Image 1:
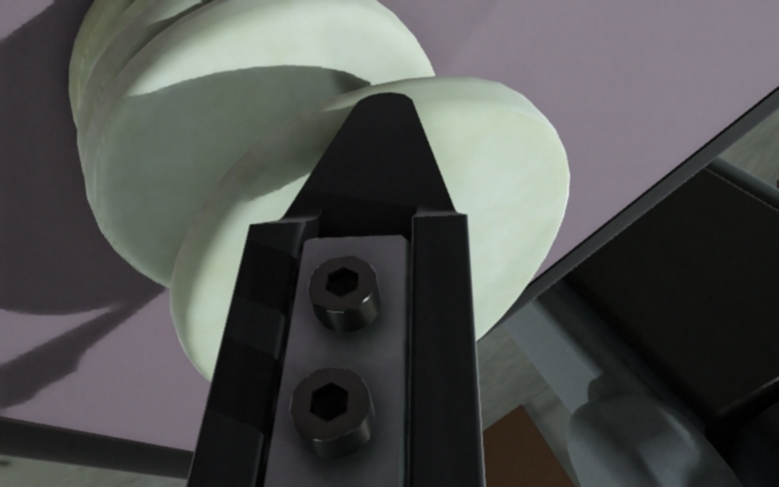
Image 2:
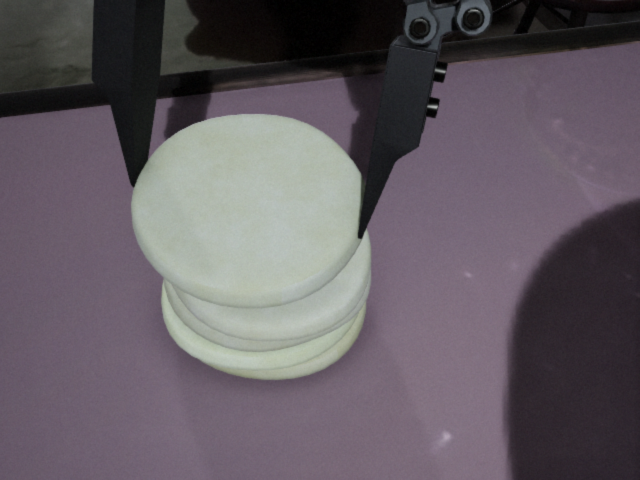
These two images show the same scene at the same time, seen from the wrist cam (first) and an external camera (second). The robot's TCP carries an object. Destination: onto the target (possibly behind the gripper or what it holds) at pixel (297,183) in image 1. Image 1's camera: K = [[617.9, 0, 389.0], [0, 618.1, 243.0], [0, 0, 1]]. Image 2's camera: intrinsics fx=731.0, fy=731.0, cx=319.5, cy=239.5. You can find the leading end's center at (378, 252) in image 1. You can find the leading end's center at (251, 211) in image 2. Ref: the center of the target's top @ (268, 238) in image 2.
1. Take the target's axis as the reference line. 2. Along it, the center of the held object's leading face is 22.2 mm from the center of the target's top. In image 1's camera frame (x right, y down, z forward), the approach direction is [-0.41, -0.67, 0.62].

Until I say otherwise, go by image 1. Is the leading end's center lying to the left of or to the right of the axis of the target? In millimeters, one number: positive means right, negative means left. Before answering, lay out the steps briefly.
Leading end at (378, 252), target at (297, 183)
Gap along the axis ≈ 22.2 mm
Pushed straight on, it lands at (336, 180)
Its miss has a component of 36.1 px right
Scale that way ≈ 4.85 px/mm
Offset = 36.1 / 4.85 = 7.4 mm
Answer: 7.4

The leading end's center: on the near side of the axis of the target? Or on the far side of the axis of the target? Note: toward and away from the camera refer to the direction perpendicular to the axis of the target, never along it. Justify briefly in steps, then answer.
Image 1: leading end at (378, 252), target at (297, 183)
Image 2: leading end at (251, 211), target at (268, 238)
Let g be the gap along the axis, d the offset away from image 1's camera, and s the offset to the right in image 1
s ≈ 7.4 mm
In image 1 it looks 18.1 mm out along the axis: 0.68 g + 0.74 d - 0.03 s = 18.1
In image 2 it looks -5.5 mm across the axis (right is positive): -0.99 d - 0.13 s = -5.5
Solving: g = 22.0 mm, d = 4.6 mm
Answer: Far side
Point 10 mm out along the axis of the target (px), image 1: (313, 214)
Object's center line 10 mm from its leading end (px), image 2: (250, 189)
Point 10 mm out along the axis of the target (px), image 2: (268, 219)
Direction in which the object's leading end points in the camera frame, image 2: [-0.04, 0.62, 0.78]
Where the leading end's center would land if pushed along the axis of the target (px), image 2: (253, 254)

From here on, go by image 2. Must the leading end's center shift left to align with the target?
No

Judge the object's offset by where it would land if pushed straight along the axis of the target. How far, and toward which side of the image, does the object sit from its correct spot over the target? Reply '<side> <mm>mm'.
left 5.6mm

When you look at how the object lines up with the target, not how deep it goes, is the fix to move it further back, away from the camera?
Yes

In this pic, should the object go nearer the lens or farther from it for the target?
Farther
